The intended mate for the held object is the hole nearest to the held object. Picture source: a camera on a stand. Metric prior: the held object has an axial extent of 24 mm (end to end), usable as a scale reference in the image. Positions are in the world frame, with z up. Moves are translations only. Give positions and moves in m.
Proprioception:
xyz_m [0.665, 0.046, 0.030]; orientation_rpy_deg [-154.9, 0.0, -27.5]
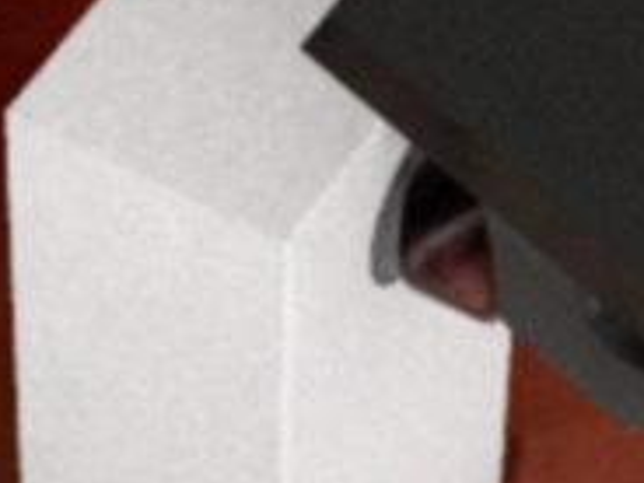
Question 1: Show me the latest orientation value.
[-154.9, 0.0, -27.5]
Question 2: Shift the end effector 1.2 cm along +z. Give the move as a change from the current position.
[0.000, 0.000, 0.012]
